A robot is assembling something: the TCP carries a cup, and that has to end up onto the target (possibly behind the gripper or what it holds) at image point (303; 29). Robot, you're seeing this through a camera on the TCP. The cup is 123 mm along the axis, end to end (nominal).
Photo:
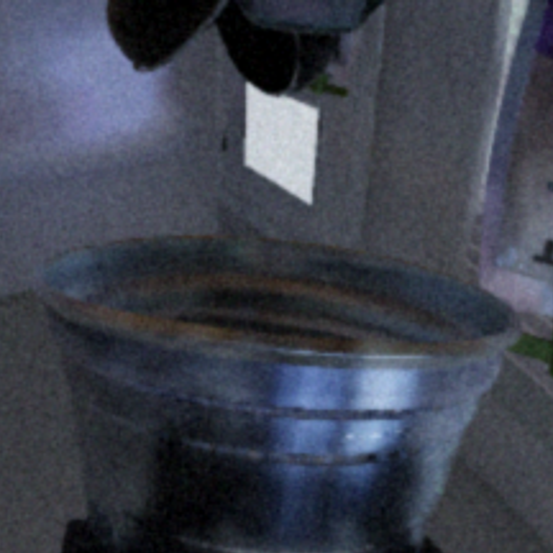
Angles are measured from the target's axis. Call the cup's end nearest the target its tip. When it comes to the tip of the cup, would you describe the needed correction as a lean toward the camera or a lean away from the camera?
Toward
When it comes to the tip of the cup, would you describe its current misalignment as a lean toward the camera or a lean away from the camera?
Away
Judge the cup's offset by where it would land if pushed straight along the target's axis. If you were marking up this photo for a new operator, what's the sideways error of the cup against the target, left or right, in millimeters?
Left, 1.7 mm
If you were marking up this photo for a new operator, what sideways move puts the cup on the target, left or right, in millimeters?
Right, 1.7 mm
